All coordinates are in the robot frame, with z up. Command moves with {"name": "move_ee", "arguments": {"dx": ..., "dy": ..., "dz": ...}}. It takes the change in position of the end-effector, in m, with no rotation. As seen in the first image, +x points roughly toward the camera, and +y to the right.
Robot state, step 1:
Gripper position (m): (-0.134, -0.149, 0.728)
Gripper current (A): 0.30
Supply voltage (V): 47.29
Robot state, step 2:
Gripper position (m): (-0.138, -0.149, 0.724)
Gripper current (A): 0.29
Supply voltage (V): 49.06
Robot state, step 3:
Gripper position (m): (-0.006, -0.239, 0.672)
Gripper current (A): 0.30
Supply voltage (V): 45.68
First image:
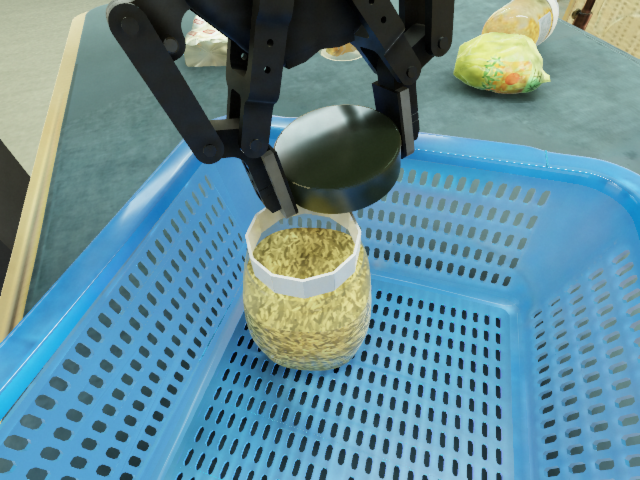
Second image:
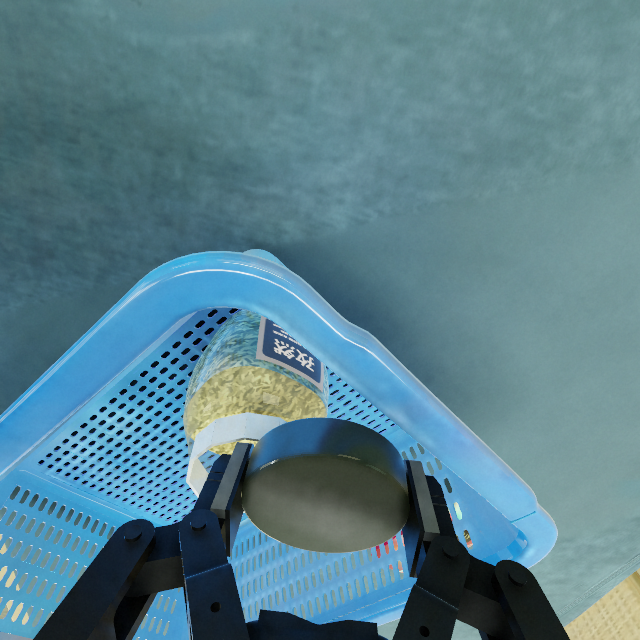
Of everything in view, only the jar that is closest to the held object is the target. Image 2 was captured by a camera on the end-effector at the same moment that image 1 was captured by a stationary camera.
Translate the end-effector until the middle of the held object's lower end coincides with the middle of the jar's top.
{"name": "move_ee", "arguments": {"dx": 0.034, "dy": -0.022, "dz": -0.011}}

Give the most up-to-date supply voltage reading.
45.68 V

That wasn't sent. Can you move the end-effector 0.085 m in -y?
{"name": "move_ee", "arguments": {"dx": 0.000, "dy": -0.085, "dz": 0.000}}

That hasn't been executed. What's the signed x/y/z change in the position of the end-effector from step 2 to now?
(0.132, -0.090, -0.052)
